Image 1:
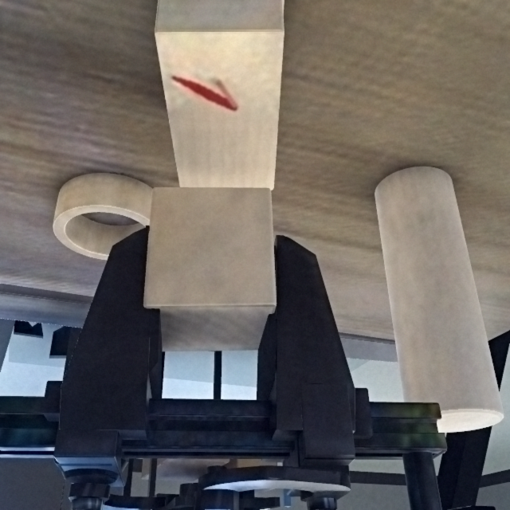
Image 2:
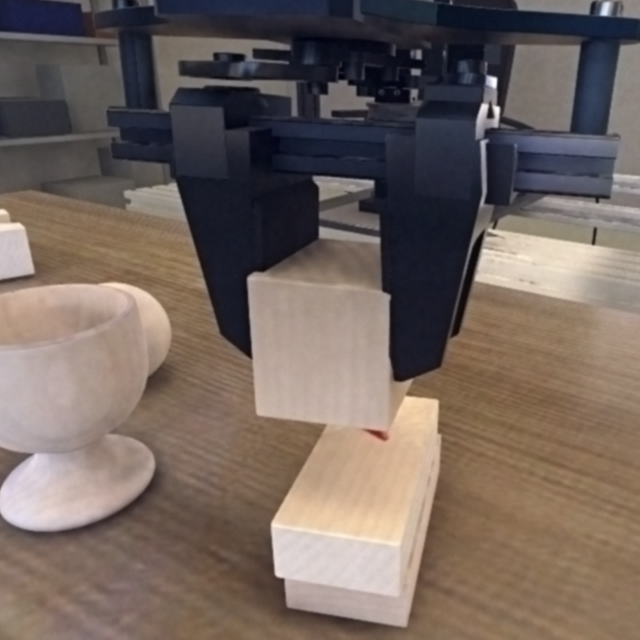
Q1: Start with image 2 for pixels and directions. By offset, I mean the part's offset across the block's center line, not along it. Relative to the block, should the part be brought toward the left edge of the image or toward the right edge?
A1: It should be brought toward the right edge.
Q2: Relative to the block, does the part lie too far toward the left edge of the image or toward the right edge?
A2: It lies too far toward the left edge.
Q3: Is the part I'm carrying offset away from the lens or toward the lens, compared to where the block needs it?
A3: It's offset toward the lens.
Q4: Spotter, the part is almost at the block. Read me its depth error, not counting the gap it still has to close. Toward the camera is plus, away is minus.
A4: +9 mm
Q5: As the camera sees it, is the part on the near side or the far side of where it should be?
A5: the near side
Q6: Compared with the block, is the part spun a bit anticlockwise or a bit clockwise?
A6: clockwise
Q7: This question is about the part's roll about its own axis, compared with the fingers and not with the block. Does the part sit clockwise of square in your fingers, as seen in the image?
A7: No
